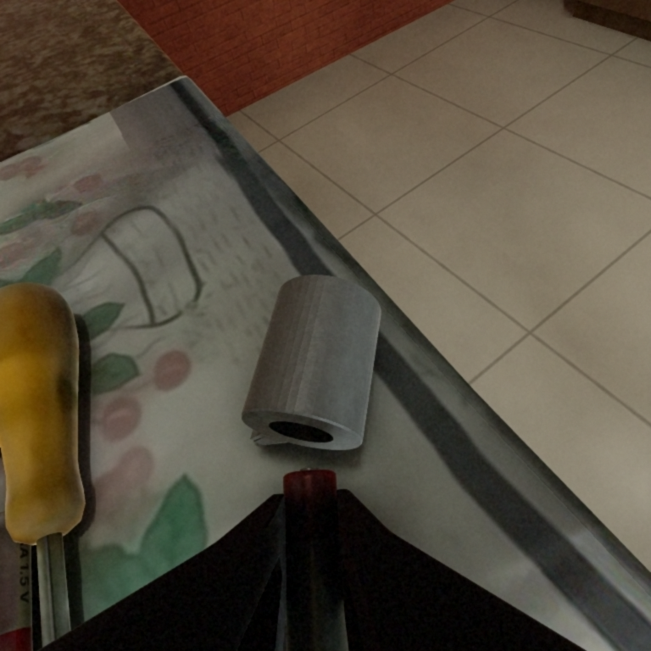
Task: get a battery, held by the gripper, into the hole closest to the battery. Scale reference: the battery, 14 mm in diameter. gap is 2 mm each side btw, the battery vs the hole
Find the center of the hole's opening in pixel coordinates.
[300, 432]
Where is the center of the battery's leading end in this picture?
[309, 468]
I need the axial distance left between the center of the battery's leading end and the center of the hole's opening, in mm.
8.3
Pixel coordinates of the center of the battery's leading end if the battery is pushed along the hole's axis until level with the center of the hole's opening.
[315, 437]
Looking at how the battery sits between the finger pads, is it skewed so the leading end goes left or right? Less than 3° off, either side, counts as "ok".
ok
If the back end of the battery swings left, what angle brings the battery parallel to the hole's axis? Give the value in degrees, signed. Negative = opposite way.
15
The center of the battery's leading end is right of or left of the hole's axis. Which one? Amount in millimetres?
4.2 mm right
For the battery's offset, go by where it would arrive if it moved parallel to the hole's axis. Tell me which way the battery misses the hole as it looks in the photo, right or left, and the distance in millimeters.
Right, 4.2 millimeters
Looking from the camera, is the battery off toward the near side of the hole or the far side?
Far side
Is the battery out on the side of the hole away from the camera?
Yes
